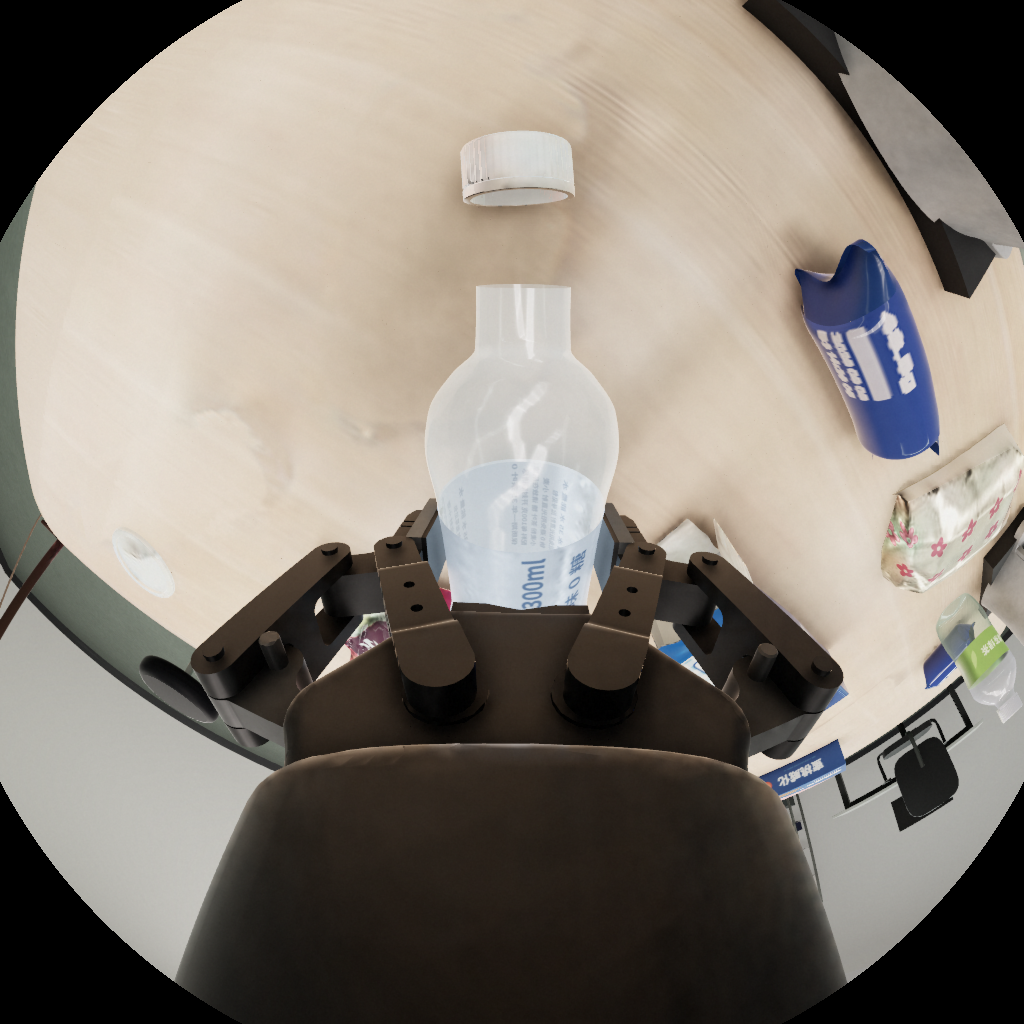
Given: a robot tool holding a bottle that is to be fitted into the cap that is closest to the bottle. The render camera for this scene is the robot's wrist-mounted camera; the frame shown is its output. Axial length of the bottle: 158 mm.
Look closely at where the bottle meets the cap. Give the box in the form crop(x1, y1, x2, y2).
crop(280, 170, 730, 620)
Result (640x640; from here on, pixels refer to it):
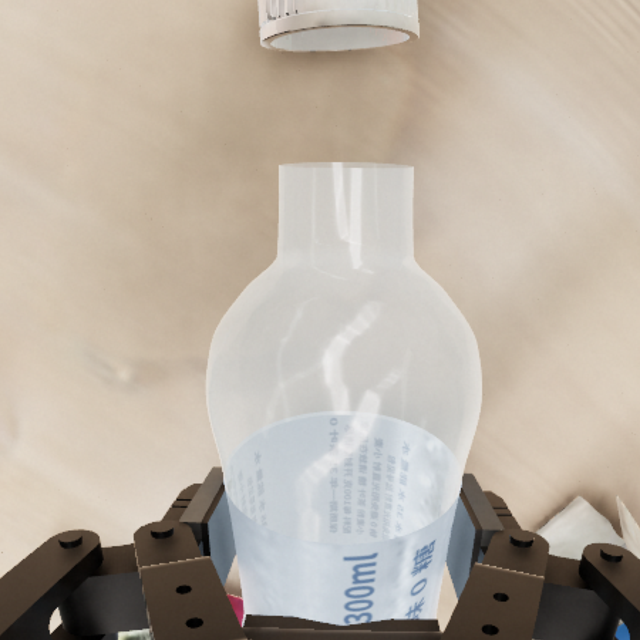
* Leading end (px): (346, 164)
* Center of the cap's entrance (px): (340, 39)
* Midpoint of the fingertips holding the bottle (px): (342, 506)
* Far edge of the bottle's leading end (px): (346, 162)
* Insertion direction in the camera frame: [-0.06, -0.82, -0.57]
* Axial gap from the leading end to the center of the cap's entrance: 2.69 cm
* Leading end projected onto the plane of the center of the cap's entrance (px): (338, 31)
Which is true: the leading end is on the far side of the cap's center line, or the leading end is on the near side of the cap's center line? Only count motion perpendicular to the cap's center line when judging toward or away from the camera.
Near side
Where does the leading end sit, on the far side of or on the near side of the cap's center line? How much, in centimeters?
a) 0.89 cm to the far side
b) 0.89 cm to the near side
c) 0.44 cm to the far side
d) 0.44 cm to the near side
b
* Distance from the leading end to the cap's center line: 0.89 cm
